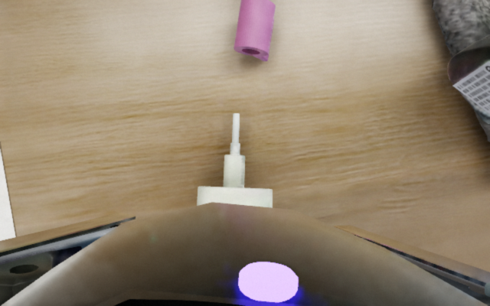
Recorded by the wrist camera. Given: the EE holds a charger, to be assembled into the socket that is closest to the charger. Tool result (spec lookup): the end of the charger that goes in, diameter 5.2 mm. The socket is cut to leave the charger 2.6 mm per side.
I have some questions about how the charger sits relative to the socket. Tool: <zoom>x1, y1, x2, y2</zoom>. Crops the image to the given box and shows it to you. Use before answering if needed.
<zoom>160, 0, 340, 180</zoom>
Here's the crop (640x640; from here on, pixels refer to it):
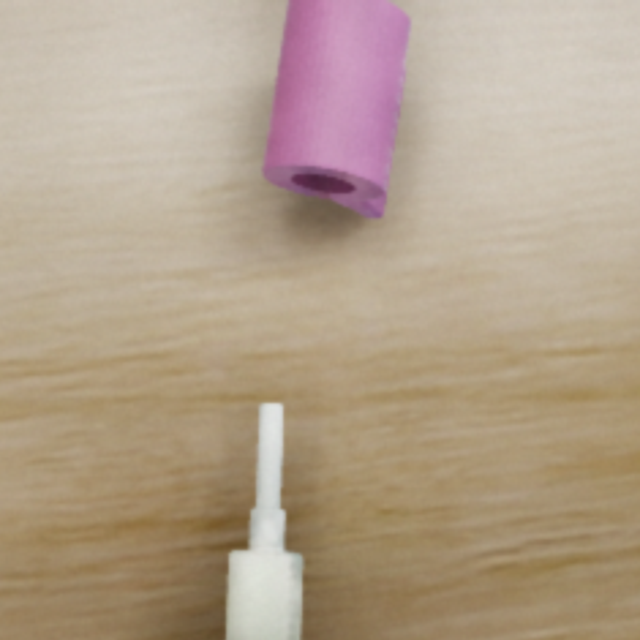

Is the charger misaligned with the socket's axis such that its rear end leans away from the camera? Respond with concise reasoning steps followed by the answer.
If it were straight, the charger would be seen about 87° from end-on
It's seen about 72° from end-on
Its rear end leans 87 - 72 = 15° toward the camera, so its leading end points away from the camera
Answer: No

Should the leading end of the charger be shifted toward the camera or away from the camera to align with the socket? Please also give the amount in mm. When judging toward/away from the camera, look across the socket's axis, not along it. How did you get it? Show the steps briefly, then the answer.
Leading end at [271, 406], socket at [323, 183]
Gap along the axis ≈ 35.5 mm
Pushed straight in, it lands at [306, 177]
Its miss has a component of 3.7 px toward the camera
Scale that way ≈ 1.62 px/mm
Offset = 3.7 / 1.62 = 2.3 mm
Answer: 2.3 mm away

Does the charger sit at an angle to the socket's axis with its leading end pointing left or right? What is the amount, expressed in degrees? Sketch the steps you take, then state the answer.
Leading end at [271, 406]
30 mm back along its center line: [263, 597]
If it were straight, that would be at [242, 596]
The difference has a component of 21.0 px right
At about 6.52 px/mm, that's 21.0 / 6.52 = 3.2 mm
Its rear end leans asin(3.2 / 30) = 6° that way, so its leading end points left
Answer: 6° left

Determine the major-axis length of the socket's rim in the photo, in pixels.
66

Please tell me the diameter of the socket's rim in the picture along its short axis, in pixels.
17

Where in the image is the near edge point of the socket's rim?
[324, 175]

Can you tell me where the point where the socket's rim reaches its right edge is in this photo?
[356, 189]

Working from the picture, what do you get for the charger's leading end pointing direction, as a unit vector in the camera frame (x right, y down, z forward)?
[0.03, -0.98, 0.20]
